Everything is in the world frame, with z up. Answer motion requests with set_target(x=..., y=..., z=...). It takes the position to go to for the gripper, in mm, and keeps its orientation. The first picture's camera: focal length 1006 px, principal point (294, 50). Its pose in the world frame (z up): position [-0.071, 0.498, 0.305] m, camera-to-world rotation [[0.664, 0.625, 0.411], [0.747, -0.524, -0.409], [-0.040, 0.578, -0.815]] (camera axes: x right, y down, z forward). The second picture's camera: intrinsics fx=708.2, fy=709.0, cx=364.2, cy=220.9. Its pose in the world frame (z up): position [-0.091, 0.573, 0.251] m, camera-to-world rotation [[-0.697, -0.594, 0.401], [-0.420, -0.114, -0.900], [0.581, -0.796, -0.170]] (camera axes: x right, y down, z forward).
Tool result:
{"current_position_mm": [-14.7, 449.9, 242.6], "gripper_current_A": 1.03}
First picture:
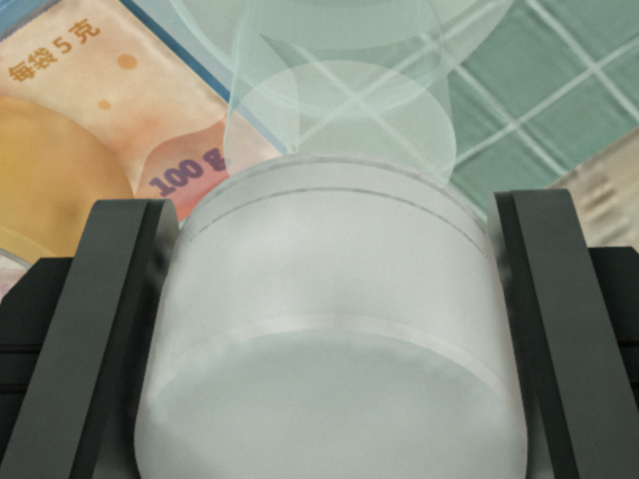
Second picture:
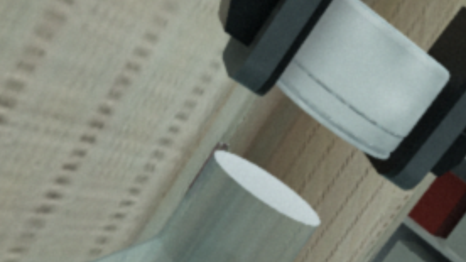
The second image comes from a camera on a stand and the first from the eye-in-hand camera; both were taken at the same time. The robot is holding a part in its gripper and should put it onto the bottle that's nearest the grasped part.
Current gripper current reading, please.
1.03 A
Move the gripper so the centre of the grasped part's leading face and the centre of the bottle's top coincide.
set_target(x=-13.2, y=449.2, z=222.7)
